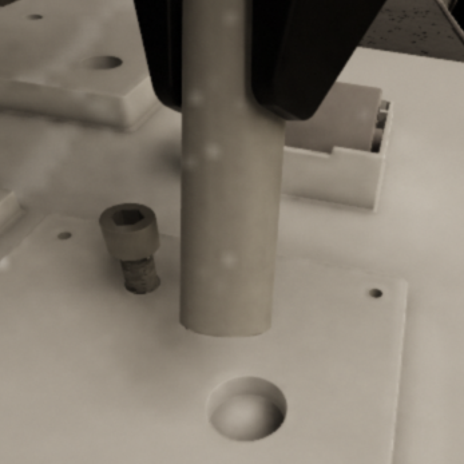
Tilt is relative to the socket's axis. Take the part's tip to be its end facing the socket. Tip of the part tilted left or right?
Left
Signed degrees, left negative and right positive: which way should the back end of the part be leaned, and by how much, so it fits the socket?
-5°
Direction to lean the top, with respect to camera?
Toward the camera.
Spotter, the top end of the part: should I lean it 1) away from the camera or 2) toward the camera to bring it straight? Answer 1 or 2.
2
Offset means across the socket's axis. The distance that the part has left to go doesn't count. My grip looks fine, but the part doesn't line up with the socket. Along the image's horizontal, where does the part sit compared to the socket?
To the left of it.
